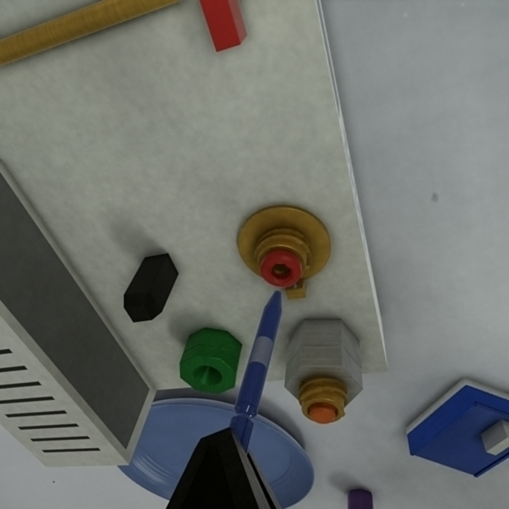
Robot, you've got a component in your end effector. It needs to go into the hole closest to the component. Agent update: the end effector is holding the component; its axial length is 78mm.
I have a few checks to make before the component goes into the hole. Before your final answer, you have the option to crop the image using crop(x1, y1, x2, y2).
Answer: crop(220, 250, 320, 350)
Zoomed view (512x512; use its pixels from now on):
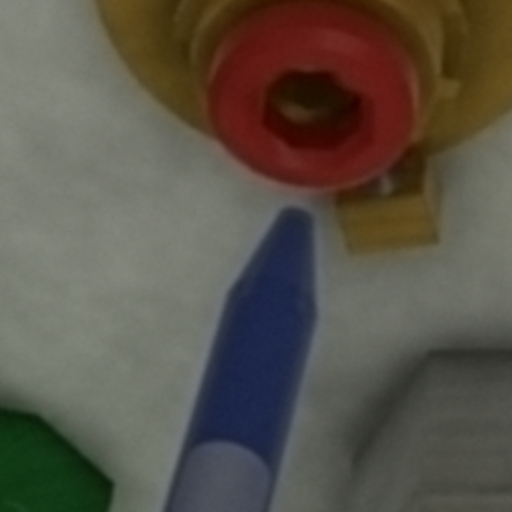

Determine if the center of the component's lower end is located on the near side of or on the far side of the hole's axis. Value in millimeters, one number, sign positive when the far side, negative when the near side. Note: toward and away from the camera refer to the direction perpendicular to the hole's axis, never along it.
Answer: 4

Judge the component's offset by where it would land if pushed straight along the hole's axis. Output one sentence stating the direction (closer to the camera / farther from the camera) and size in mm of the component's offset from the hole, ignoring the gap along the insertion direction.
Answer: The component is 4 mm farther from the camera.

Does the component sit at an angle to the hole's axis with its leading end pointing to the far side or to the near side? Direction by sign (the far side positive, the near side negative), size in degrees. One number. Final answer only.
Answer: -1
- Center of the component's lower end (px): (296, 220)
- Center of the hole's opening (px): (309, 119)
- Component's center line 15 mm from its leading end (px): (261, 347)
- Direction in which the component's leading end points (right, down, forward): [0.22, -0.60, 0.77]
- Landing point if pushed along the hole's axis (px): (305, 156)
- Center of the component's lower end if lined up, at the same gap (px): (300, 182)
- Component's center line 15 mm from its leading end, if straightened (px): (278, 348)
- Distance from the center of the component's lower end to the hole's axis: 4 mm
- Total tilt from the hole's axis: 5°
